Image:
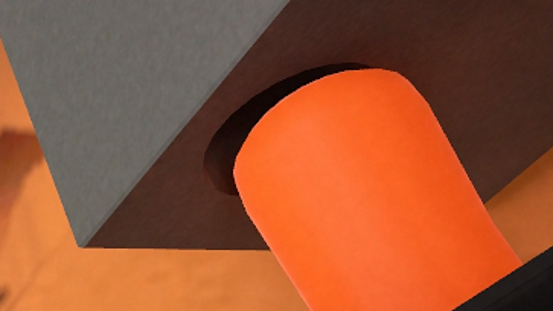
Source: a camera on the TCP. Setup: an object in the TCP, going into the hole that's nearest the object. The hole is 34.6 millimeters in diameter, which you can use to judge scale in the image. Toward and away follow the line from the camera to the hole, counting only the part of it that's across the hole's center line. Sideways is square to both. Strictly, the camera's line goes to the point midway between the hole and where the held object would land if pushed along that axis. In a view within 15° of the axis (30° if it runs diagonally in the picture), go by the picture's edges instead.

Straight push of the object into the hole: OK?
Not yet. Move the object 3.3 mm left and 0.7 mm farther from the camera. Then push it straight in.
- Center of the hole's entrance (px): (298, 134)
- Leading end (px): (318, 128)
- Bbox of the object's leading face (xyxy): [232, 62, 402, 187]
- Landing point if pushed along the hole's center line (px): (314, 122)
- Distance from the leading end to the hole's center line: 3.4 mm
